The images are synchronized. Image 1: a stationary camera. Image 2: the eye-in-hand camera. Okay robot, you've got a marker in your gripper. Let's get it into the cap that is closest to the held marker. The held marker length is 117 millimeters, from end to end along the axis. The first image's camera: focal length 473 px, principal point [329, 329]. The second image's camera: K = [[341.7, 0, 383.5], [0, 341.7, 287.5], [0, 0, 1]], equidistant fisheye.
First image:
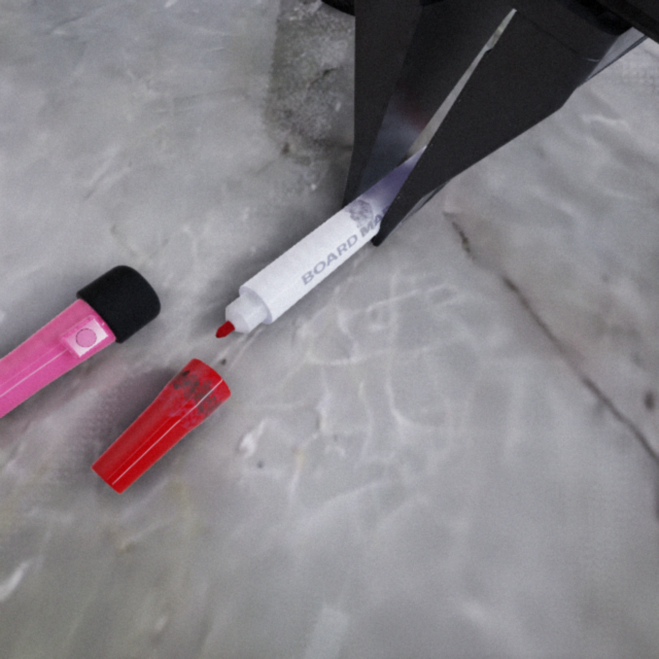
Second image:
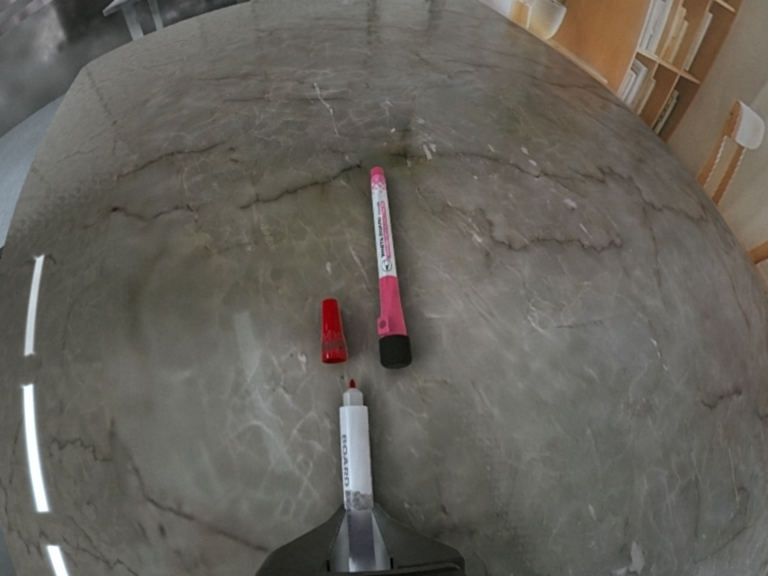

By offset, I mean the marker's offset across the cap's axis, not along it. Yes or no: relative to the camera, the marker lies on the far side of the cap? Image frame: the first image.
Yes

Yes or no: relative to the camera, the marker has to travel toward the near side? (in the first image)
Yes

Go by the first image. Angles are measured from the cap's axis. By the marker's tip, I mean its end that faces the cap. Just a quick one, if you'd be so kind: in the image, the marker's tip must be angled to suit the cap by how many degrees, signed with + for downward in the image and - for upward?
+4°

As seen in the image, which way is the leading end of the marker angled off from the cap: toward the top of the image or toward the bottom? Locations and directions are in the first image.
top

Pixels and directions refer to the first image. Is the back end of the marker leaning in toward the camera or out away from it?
toward
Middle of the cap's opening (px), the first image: [211, 377]
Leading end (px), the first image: [216, 337]
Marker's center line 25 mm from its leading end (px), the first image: [279, 286]
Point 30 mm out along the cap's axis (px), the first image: [285, 306]
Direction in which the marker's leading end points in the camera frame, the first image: [-0.65, 0.60, -0.46]
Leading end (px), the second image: [352, 378]
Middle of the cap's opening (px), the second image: [334, 360]
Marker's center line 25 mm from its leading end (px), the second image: [354, 426]
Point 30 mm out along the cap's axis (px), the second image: [340, 418]
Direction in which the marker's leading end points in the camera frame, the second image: [-0.07, -0.89, 0.45]
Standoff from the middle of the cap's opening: 10.0 mm
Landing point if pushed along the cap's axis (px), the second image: [350, 360]
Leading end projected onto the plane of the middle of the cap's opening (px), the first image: [189, 361]
